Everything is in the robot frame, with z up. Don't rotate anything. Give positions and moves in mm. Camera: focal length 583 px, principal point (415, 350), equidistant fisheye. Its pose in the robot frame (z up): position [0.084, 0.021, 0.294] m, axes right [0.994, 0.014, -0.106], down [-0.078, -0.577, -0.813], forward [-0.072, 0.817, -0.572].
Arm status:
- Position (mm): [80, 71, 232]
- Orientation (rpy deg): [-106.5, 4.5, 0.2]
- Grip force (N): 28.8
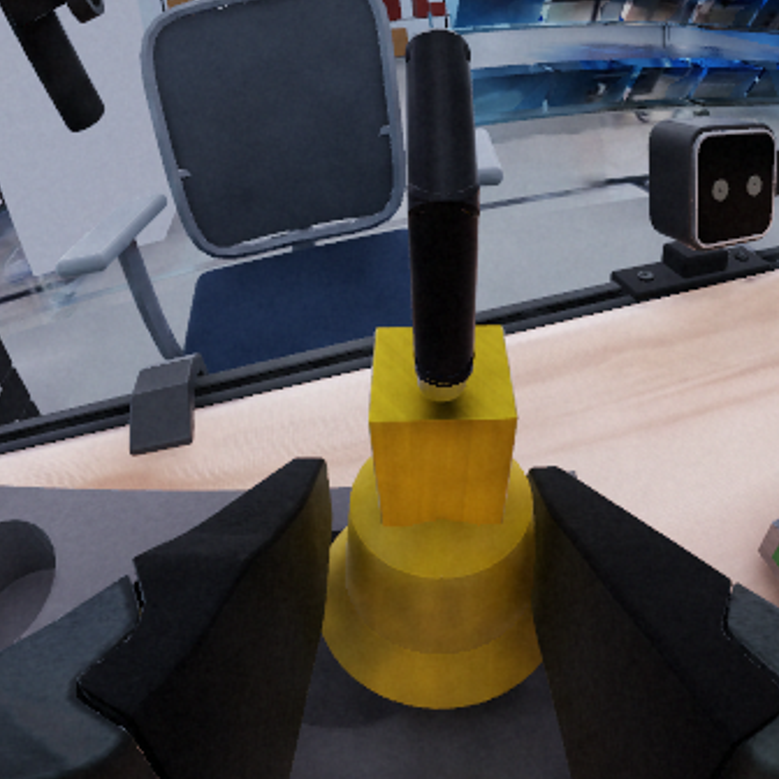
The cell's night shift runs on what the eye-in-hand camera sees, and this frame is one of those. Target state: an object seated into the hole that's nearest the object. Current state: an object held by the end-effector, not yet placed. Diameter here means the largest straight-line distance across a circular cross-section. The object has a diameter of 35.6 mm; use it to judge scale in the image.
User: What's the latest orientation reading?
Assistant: [-106.5, 4.5, 0.2]
